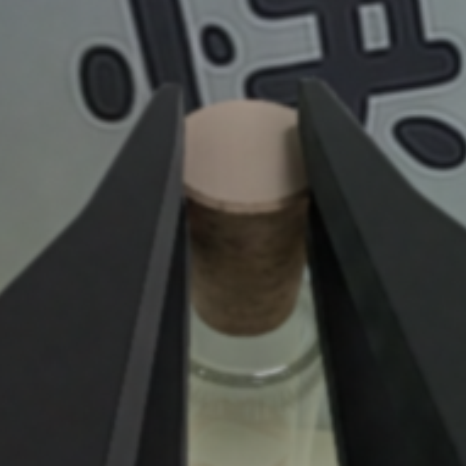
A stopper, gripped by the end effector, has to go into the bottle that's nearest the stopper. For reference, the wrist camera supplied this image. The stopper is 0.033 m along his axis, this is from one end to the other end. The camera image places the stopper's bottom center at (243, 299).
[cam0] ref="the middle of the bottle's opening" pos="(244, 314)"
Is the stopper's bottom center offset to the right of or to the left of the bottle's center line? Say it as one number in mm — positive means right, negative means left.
-0.1
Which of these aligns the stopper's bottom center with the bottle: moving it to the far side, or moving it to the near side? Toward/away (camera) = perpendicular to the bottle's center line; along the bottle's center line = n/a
near side
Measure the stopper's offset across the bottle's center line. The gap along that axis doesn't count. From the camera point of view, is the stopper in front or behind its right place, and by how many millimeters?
Behind, 1.6 mm
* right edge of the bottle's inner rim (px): (313, 315)
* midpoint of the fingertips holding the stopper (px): (240, 115)
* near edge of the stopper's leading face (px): (242, 341)
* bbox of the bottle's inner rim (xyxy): [174, 265, 312, 368]
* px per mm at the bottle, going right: 6.3
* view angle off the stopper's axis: 38°
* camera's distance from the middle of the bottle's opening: 13.6 cm
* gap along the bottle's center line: 2.0 mm
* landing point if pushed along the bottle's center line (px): (243, 306)
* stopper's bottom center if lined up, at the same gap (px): (244, 306)
